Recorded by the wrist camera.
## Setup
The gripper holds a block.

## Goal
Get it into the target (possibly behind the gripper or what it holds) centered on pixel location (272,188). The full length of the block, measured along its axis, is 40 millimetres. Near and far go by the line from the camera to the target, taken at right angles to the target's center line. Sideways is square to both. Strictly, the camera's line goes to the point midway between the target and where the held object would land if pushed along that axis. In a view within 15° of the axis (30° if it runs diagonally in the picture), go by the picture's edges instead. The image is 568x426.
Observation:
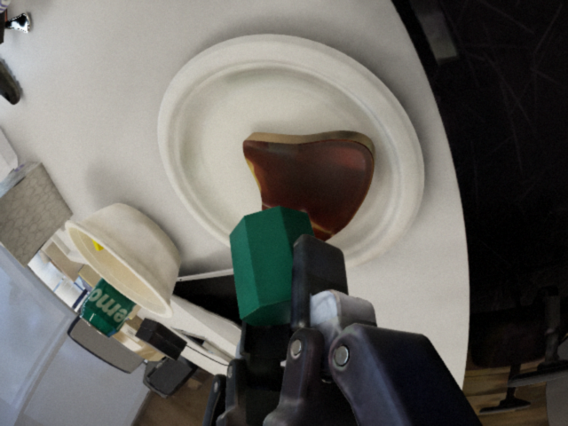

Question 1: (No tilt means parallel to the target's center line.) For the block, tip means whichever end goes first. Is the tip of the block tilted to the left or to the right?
The tip is tilted to the left.

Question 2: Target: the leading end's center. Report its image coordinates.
(271, 232)

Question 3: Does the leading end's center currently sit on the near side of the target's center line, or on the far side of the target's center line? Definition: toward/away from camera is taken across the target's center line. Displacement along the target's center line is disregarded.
Far side

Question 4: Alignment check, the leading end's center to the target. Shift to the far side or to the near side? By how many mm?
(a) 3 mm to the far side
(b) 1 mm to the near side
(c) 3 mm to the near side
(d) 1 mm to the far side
c

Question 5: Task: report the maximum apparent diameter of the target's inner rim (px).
243 px

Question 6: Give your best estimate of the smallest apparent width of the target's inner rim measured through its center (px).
189 px

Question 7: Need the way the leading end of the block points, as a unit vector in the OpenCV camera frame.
[-0.21, -0.79, 0.58]

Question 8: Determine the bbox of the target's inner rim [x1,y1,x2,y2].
[171, 61, 403, 265]

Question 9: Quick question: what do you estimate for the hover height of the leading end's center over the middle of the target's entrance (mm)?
23 mm

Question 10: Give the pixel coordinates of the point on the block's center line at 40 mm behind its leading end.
(289, 312)

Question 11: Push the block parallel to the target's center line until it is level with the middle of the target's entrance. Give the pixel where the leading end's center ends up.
(286, 201)

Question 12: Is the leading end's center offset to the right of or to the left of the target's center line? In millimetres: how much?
Right, 10 mm

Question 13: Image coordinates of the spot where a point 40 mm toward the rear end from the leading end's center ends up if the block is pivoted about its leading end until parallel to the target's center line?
(235, 303)
